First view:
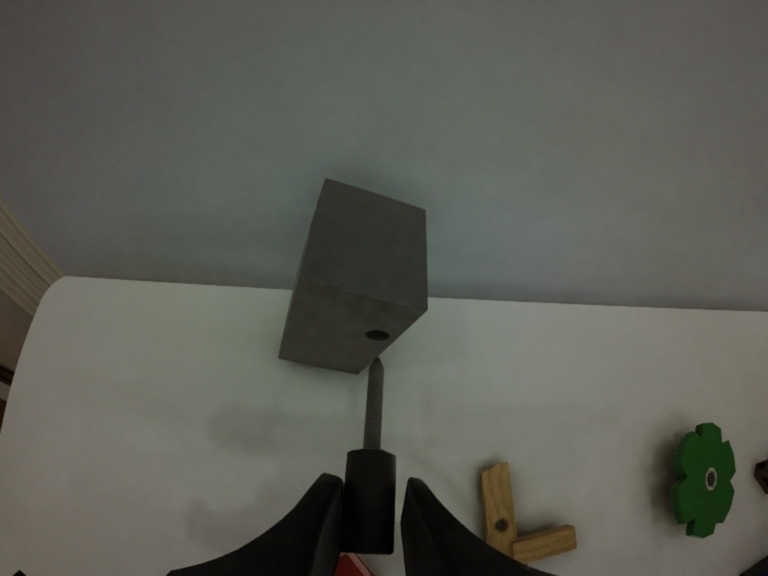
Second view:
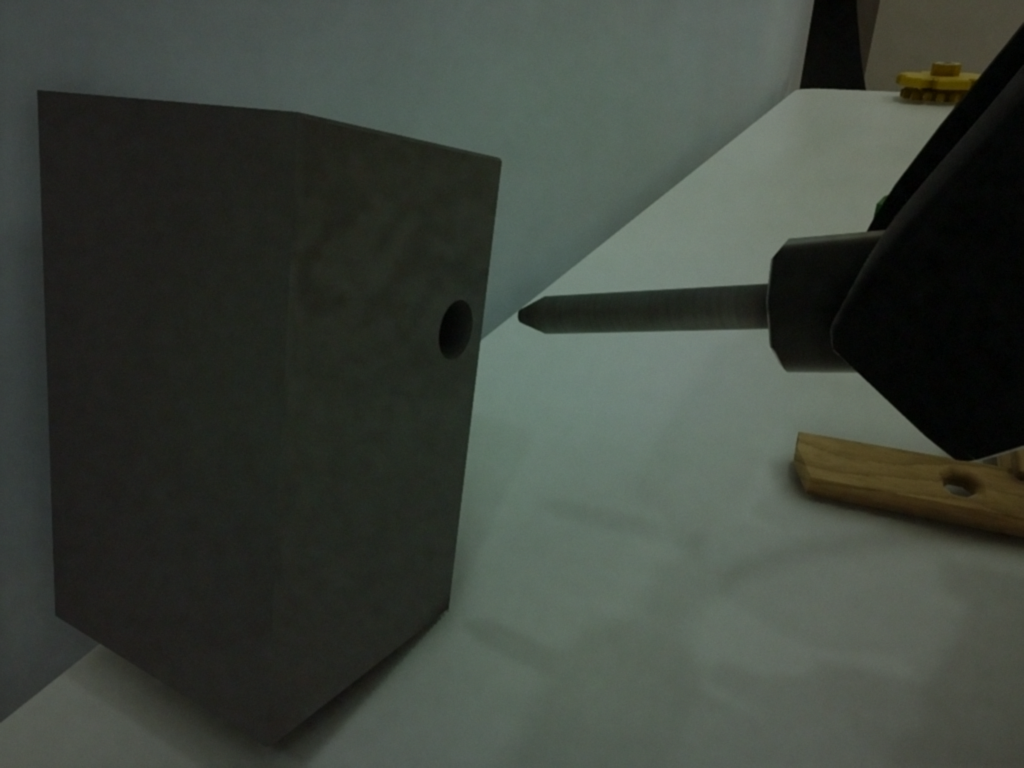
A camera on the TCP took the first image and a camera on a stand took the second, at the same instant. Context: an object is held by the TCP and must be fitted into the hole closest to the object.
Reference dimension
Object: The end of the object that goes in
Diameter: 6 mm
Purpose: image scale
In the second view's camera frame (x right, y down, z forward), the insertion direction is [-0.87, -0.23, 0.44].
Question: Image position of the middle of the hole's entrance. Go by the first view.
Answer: (377, 335)
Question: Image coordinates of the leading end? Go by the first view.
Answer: (377, 358)
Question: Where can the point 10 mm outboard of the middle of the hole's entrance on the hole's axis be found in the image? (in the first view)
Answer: (375, 357)
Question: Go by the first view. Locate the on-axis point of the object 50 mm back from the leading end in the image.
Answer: (369, 483)
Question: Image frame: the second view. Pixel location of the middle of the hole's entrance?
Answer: (456, 330)
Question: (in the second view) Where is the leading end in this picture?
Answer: (519, 316)
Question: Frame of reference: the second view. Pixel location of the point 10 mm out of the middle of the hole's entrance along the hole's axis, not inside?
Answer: (507, 341)
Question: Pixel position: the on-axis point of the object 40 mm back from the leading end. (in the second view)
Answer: (779, 305)
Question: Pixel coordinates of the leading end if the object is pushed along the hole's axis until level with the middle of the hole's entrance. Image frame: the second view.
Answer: (456, 302)
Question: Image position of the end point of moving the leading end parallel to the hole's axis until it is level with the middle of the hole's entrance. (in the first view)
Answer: (379, 330)
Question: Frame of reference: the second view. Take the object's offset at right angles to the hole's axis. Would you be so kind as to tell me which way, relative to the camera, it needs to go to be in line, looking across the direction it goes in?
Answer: Away from the camera
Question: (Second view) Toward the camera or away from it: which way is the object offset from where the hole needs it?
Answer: Toward
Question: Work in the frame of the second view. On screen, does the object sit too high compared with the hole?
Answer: Yes
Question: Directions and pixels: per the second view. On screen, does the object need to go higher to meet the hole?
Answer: No
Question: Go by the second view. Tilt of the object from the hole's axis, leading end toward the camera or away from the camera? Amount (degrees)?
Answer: away, 6°
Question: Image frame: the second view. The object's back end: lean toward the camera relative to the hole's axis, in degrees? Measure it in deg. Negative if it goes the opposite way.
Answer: 6
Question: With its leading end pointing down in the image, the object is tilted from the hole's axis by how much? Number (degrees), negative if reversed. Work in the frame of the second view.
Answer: 12
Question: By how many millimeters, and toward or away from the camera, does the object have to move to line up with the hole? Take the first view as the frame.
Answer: 4.8 mm away from the camera.
